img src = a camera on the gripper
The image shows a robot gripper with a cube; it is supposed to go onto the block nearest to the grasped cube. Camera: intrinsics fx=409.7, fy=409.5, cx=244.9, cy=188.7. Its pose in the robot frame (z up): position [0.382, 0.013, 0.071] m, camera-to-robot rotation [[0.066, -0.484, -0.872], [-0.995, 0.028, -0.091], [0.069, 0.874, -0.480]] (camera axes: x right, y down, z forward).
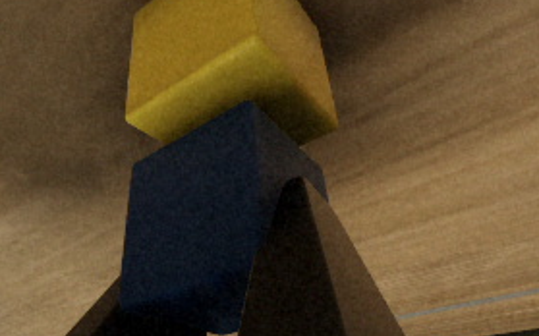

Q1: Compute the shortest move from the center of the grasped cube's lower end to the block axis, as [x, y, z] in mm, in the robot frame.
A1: [5.6, -1.2, 0.0]
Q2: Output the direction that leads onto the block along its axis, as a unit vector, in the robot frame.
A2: [0.00, 0.00, -1.00]
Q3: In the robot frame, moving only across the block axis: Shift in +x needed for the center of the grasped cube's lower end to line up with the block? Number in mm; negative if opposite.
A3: 5.6
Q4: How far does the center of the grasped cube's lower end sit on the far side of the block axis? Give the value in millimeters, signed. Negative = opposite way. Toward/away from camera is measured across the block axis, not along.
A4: 5.5
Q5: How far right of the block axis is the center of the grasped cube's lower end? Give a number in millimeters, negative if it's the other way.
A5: -1.6
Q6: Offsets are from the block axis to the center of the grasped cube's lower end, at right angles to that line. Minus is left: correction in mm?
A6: 1.6 mm
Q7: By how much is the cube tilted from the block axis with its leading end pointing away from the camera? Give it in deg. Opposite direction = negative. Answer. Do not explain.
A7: 3
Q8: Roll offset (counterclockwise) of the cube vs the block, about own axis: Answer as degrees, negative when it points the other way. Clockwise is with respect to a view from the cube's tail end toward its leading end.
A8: 0
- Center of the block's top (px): (236, 126)
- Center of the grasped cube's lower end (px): (229, 165)
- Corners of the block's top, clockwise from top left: (120, 122), (256, 36), (342, 130), (224, 182)
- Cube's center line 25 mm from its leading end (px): (237, 303)
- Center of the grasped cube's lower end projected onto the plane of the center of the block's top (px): (228, 145)
